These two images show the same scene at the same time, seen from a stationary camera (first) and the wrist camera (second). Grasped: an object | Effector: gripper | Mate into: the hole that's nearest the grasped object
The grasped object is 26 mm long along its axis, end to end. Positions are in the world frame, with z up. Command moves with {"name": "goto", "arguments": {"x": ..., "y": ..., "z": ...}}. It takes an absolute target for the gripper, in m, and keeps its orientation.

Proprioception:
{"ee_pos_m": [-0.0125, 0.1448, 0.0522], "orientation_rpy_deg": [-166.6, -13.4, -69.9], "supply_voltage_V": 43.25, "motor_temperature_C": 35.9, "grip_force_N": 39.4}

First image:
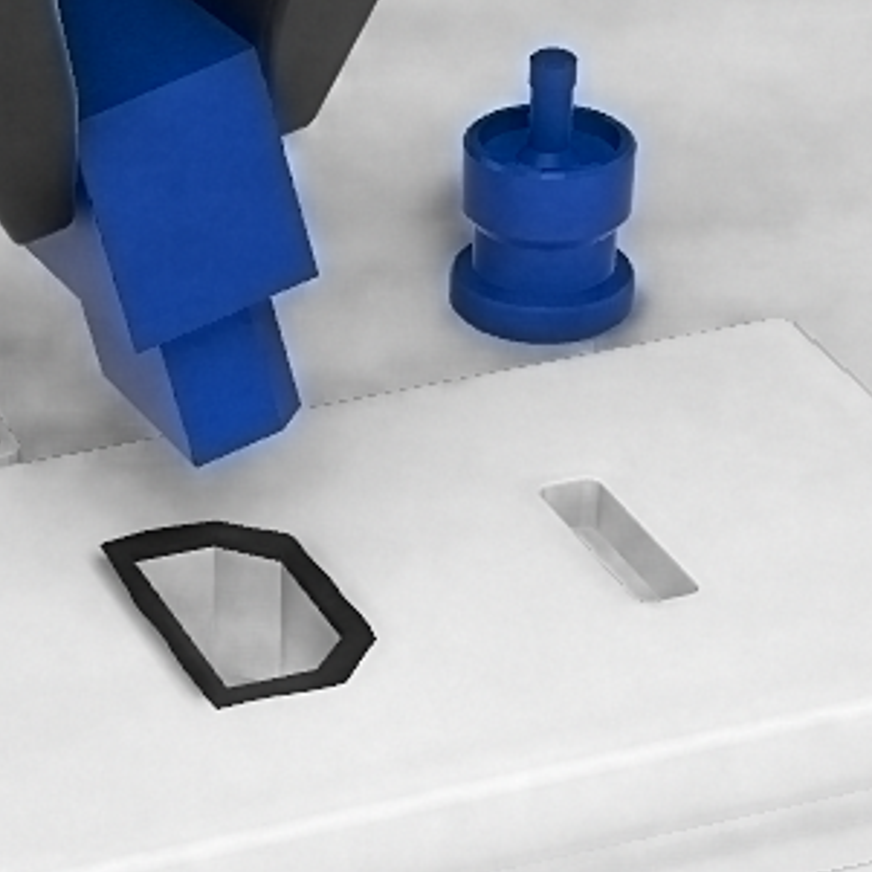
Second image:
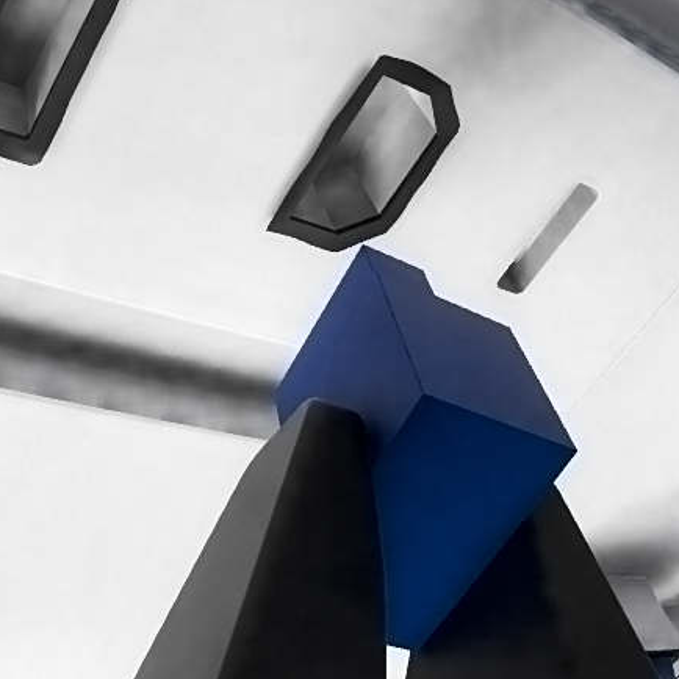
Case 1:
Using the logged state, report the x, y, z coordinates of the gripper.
[-0.0125, 0.1448, 0.0522]

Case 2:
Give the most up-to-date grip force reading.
39.4 N

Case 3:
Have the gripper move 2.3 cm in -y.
{"name": "goto", "arguments": {"x": -0.0125, "y": 0.1218, "z": 0.0522}}
